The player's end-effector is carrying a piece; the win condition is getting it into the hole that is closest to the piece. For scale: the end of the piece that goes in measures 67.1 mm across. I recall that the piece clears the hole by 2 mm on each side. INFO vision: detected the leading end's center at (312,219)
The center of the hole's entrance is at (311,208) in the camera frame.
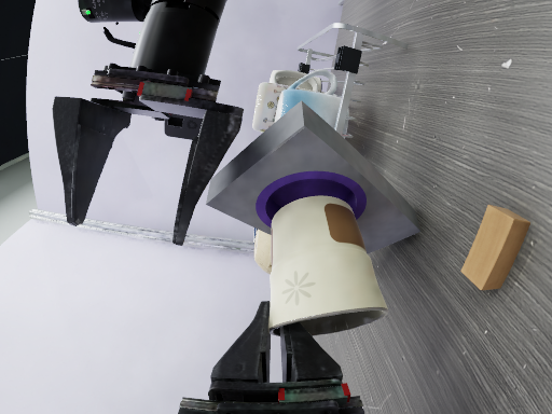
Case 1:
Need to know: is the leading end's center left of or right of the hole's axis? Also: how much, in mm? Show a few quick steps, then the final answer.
Leading end at (312,219), hole at (311,208)
Gap along the axis ≈ 5.9 mm
Pushed straight in, it lands at (312,213)
Its miss has a component of 0.6 px right
Scale that way ≈ 1.27 px/mm
Offset = 0.6 / 1.27 = 0.5 mm
So: Right, 0.5 mm
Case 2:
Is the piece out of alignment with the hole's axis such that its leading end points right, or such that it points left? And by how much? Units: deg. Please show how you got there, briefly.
Leading end at (312,219)
50 mm back along its center line: (321,279)
If it were straight, that would be at (316,280)
The difference has a component of 5.2 px right
At about 1.44 px/mm, that's 5.2 / 1.44 = 3.6 mm
Its rear end leans asin(3.6 / 50) = 4° that way, so its leading end points left
So: Left, 4°
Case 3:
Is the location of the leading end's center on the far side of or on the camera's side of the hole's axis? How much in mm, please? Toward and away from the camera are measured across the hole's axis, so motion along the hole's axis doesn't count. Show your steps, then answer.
Leading end at (312,219), hole at (311,208)
Gap along the axis ≈ 5.9 mm
Pushed straight in, it lands at (312,213)
Its miss has a component of 4.5 px away from the camera
Scale that way ≈ 0.72 px/mm
Offset = 4.5 / 0.72 = 6.2 mm
So: Far side, 6.2 mm
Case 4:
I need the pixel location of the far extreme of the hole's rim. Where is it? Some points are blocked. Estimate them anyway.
(313,231)
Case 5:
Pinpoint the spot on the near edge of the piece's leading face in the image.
(310,194)
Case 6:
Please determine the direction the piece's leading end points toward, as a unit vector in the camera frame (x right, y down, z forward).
[-0.06, -0.80, 0.60]
